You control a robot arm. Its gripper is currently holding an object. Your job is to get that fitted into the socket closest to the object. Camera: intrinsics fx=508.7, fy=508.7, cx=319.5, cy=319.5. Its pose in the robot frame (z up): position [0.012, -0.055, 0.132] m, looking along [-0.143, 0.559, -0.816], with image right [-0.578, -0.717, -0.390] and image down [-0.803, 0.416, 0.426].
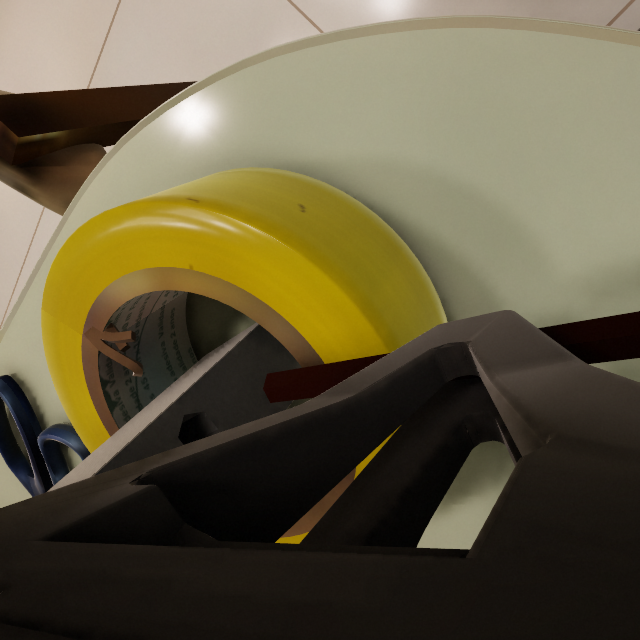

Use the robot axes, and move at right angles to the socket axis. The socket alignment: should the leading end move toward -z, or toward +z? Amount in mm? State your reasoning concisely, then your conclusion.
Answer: Move toward the bottom of the picture ≈ 1.6 mm, along [-0.96, 0.00, 0.27]
Move further from the camera ≈ -3.1 mm, along [-0.27, 0.00, -0.96]
z: 1.6 × 0.27 + -3.1 × -0.96 = 3.4 mm
Final answer: +z, 3.4 mm

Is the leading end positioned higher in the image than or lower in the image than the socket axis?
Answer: higher

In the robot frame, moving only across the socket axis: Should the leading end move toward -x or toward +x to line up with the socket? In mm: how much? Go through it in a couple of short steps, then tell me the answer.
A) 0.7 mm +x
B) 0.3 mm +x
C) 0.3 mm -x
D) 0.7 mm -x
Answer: Move toward the bottom of the picture ≈ 1.6 mm, along [-0.96, 0.00, 0.27]
Move further from the camera ≈ -3.1 mm, along [-0.27, 0.00, -0.96]
x: 1.6 × -0.96 + -3.1 × -0.27 = -0.7 mm
Final answer: D

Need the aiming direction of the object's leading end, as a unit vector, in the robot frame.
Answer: [0.23, 0.97, -0.08]

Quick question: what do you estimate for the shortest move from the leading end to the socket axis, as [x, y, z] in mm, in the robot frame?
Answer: [-0.7, 0.0, 3.5]

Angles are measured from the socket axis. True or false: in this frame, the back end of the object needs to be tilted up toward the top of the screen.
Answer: True

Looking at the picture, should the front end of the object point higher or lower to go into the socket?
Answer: lower

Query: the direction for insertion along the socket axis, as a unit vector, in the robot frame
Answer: [0.00, 1.00, 0.00]
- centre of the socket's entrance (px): (198, 433)
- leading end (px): (273, 387)
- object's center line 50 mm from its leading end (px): (492, 356)
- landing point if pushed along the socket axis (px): (205, 423)
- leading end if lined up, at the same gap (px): (268, 398)
